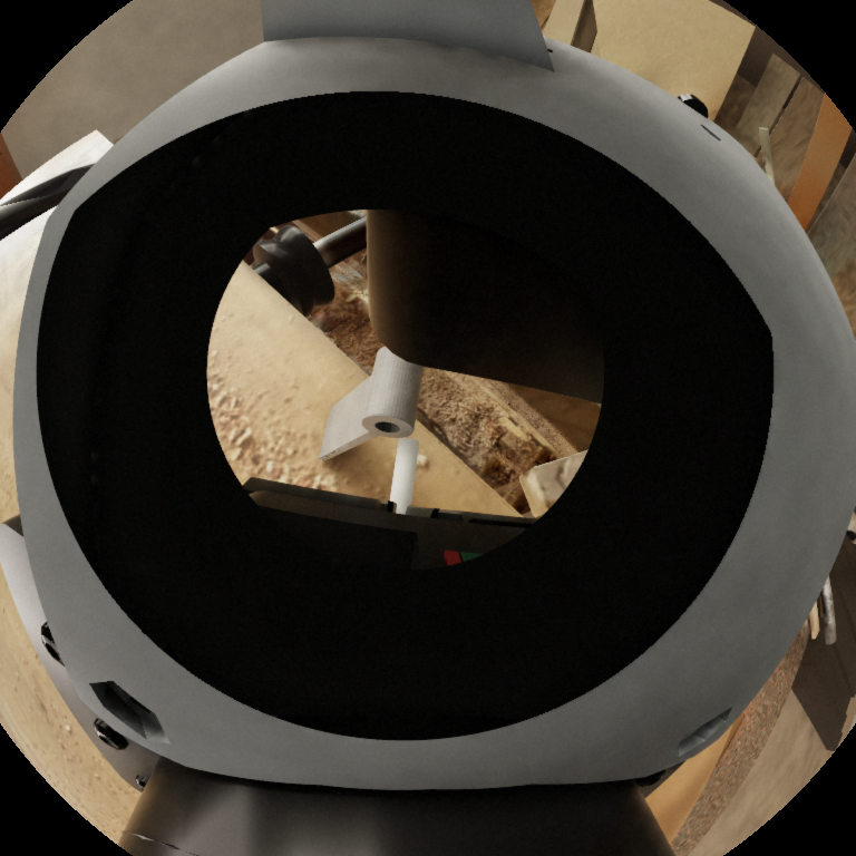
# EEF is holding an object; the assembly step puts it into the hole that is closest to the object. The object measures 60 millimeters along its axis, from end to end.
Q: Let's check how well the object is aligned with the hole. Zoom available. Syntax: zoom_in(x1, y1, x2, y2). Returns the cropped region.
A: zoom_in(360, 390, 480, 510)
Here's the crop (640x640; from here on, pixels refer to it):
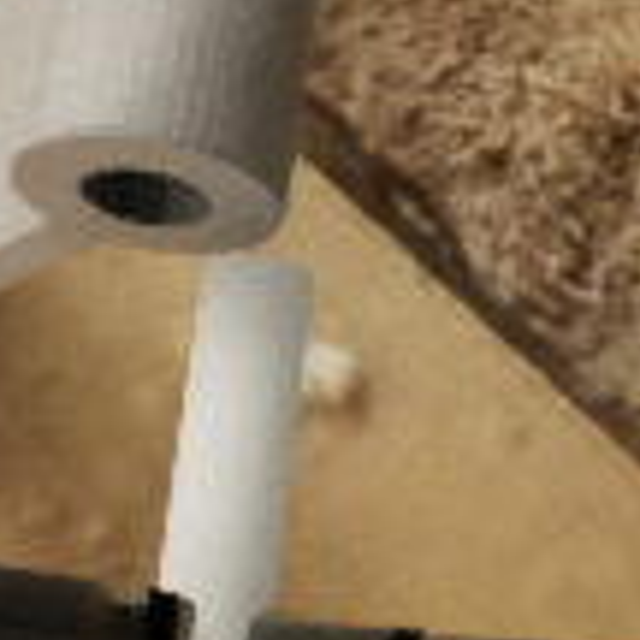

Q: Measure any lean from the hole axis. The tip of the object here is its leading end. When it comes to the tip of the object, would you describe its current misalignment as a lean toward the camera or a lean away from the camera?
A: Toward

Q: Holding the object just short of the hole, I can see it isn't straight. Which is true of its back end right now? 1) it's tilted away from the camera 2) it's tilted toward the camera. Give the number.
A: 1

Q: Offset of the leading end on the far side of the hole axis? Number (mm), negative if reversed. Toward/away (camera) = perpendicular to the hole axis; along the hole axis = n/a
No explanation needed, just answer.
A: 4
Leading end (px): (259, 272)
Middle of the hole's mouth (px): (145, 198)
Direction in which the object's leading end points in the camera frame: [0.12, -0.94, 0.33]
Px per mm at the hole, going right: 14.6
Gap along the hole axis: 2 mm
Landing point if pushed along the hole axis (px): (264, 240)
